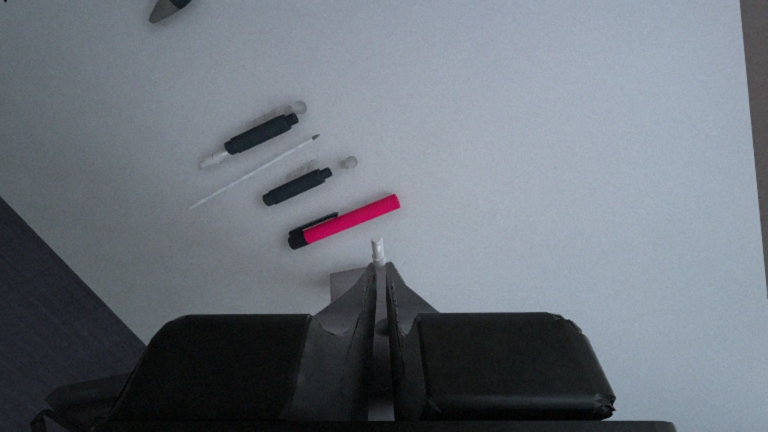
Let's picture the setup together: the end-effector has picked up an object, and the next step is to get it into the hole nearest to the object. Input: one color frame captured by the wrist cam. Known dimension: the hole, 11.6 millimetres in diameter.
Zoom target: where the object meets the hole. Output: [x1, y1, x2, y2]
[290, 200, 460, 370]
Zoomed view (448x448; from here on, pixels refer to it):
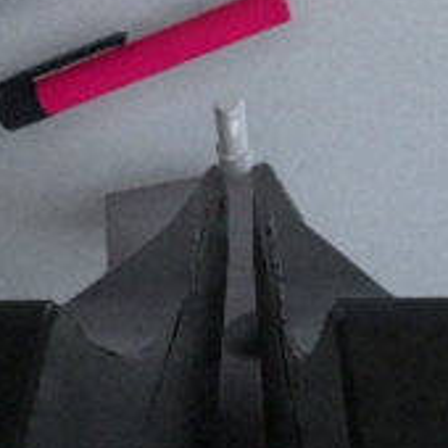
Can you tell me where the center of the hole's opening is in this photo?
x=257, y=334
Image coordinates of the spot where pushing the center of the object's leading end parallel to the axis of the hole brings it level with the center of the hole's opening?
x=254, y=306
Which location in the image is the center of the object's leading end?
x=237, y=178
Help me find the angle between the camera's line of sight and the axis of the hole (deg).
50
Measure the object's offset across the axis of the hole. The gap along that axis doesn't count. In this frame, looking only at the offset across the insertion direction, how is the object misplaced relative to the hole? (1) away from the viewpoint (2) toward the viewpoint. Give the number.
1
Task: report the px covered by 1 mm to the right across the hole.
5.2
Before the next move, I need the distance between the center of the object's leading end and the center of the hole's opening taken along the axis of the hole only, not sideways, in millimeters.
29.6
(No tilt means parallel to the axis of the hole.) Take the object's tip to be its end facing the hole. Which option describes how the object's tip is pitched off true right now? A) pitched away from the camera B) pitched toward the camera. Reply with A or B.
A
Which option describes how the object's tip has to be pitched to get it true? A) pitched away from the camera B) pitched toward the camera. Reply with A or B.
B
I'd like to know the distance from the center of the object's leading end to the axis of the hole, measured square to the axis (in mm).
8.1
